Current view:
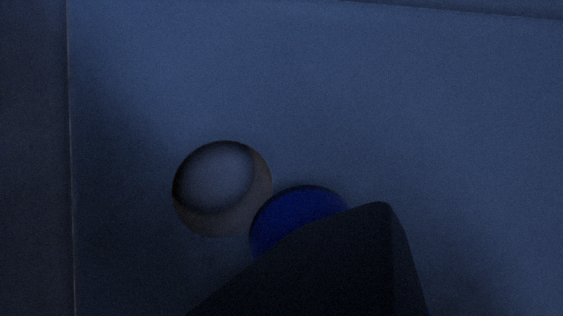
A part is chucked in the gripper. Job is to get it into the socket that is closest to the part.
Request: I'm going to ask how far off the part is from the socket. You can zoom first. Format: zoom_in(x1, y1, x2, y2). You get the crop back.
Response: zoom_in(80, 6, 390, 316)
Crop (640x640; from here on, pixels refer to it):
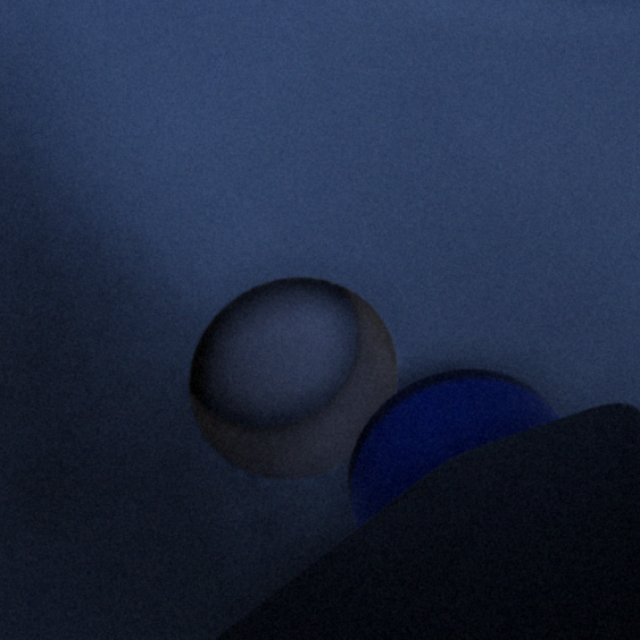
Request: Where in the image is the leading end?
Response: (459, 472)
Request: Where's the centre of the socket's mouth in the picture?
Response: (296, 381)
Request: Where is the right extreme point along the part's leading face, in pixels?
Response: (568, 466)
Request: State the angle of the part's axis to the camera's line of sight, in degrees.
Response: 29
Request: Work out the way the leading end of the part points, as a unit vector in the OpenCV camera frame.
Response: [-0.17, -0.30, 0.94]
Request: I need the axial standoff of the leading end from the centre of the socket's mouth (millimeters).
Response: 14.2
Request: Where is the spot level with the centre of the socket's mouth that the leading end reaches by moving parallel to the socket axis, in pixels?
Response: (403, 412)
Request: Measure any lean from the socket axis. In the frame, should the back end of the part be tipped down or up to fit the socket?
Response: up
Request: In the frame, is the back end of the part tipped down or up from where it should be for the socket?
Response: down
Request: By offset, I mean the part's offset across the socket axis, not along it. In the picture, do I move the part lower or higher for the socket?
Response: Move it higher in the picture.
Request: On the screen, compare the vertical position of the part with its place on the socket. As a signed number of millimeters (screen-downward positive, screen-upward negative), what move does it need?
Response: -3.5 mm
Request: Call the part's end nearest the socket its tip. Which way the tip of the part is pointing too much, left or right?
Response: It points too much to the right.
